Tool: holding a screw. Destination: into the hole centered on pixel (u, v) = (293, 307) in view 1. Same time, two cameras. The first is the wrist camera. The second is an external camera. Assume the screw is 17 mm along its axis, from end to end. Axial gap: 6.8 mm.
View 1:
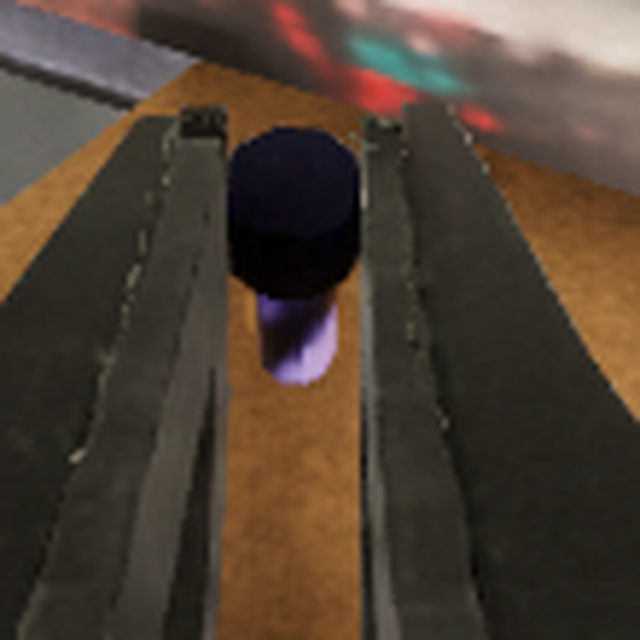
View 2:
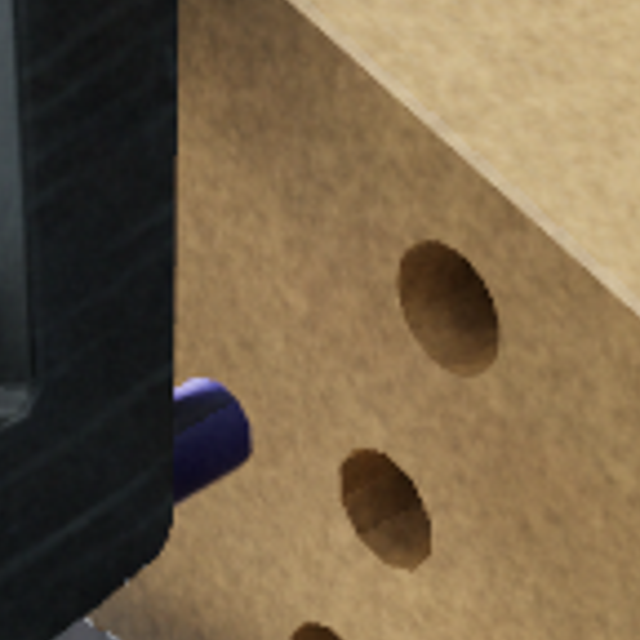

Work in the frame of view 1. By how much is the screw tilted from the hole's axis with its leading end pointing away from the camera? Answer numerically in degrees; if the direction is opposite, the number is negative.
-1
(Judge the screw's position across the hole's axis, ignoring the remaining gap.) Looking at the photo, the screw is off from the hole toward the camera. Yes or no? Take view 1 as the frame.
Yes
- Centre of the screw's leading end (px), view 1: (296, 353)
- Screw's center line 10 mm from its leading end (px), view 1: (293, 254)
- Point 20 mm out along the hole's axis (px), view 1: (286, 118)
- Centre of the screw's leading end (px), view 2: (226, 418)
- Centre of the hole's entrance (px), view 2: (384, 509)
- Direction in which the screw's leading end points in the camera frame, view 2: [0.79, -0.50, 0.35]
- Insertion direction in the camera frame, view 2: [0.80, -0.48, 0.37]
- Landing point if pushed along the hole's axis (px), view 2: (329, 361)
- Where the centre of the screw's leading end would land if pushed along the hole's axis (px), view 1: (298, 413)
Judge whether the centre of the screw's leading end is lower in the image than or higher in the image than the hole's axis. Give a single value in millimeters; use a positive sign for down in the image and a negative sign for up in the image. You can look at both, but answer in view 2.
-7.9
